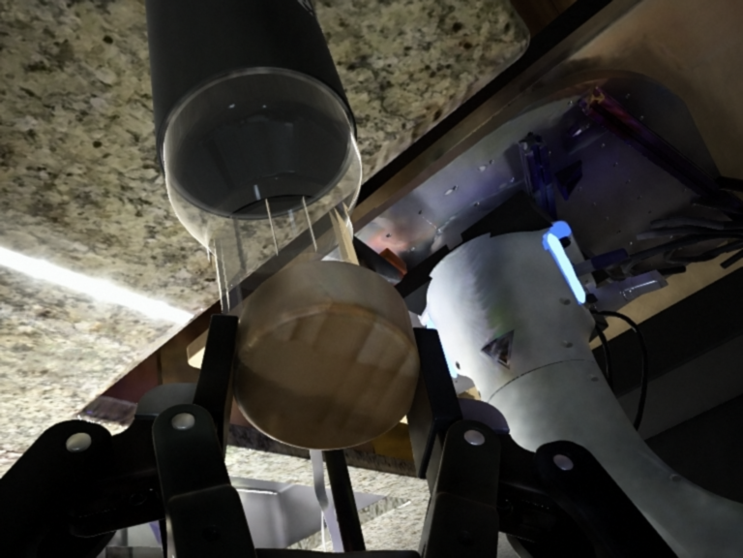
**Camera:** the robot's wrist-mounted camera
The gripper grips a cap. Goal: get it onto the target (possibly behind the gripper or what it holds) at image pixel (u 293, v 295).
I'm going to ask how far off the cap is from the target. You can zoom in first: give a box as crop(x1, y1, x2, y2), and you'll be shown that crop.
crop(160, 120, 520, 480)
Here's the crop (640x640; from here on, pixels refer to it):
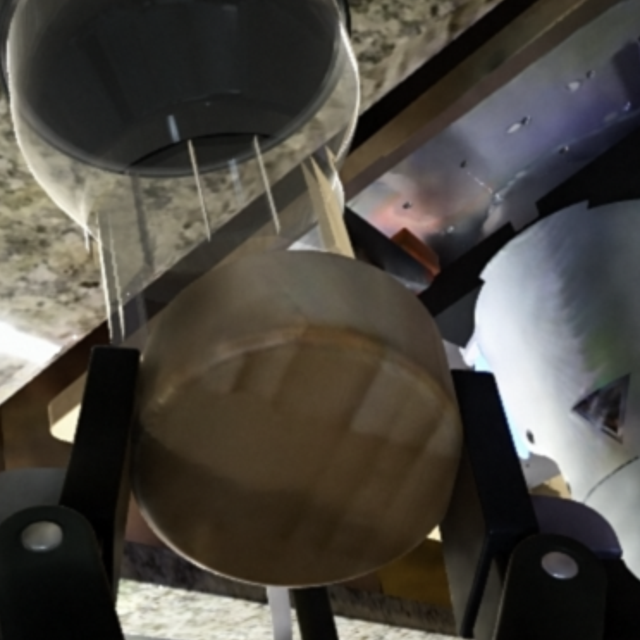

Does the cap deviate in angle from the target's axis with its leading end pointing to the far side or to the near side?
Far side

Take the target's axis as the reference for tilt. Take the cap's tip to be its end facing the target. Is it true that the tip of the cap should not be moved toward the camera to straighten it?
No

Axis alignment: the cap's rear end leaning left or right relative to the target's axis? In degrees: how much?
8 deg left
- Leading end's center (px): (296, 378)
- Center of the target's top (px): (237, 312)
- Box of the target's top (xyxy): [110, 228, 359, 381]
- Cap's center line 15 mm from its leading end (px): (297, 438)
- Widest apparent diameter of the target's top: 254 px
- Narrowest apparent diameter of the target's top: 146 px
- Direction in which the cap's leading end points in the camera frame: [-0.08, -0.54, 0.84]
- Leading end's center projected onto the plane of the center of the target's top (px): (277, 303)
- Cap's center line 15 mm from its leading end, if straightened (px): (316, 458)
